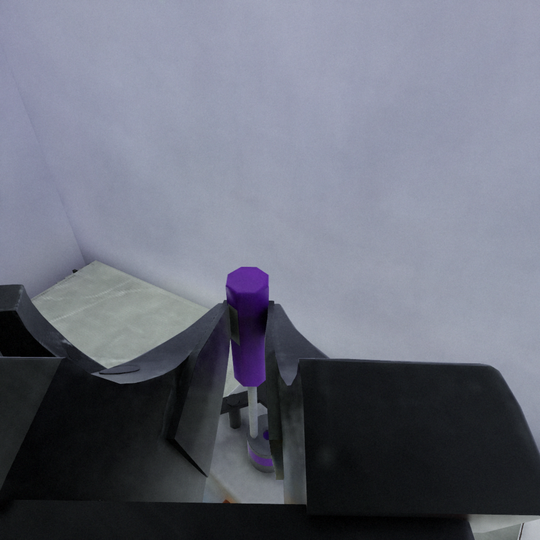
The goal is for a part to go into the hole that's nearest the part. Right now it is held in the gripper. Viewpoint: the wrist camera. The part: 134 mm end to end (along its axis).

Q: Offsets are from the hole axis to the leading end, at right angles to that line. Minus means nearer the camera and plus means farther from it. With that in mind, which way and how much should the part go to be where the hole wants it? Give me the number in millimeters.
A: +2.1 mm
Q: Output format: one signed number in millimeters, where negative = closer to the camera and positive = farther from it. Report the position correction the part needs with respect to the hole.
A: 2.1
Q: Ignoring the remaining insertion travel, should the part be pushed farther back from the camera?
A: Yes.
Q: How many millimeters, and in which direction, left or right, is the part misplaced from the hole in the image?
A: 9.3 mm, left
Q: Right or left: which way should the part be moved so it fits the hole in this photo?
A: right
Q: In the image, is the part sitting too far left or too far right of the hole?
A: Left
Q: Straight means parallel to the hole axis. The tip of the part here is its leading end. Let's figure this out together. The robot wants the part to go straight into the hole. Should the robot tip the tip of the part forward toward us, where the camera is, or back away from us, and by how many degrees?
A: Forward toward us, 3 degrees.
